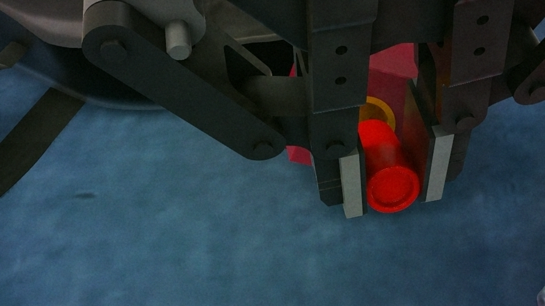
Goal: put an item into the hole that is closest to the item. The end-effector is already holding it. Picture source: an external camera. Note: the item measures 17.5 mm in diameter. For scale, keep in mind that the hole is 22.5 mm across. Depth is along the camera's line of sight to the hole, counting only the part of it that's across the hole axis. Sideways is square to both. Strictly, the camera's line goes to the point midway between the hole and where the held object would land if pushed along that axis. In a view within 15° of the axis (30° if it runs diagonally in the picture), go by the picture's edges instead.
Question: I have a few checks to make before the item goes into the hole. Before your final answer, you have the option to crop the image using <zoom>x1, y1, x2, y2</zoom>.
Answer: <zoom>280, 90, 420, 230</zoom>
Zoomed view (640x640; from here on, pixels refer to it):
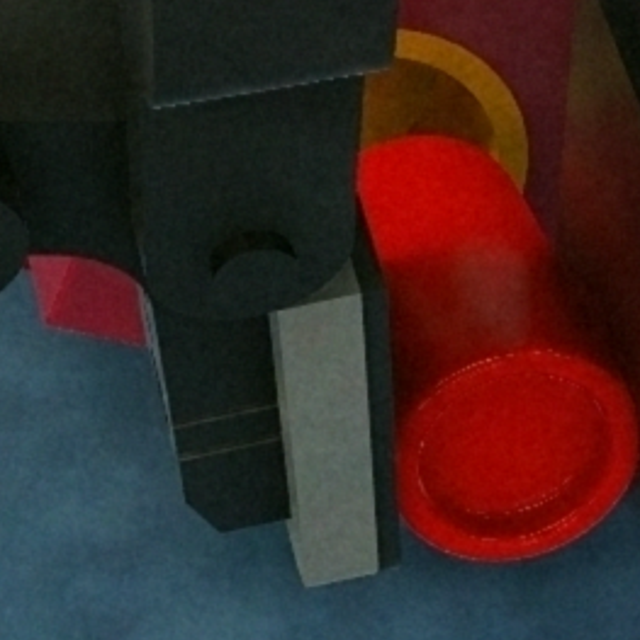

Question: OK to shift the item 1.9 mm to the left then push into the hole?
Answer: No. Tilt the item's tail end 2° further from the camera, pivoting on its leading end. Then make that move, and slide it straight in.

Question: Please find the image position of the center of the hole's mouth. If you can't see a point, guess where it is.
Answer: (359, 181)

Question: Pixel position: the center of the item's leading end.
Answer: (410, 232)

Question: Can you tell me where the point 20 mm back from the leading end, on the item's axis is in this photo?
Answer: (475, 373)

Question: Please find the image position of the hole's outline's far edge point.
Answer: (407, 284)

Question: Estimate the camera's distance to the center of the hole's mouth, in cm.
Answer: 22.2 cm

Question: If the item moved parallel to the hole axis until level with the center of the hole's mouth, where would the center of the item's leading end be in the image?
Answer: (382, 173)
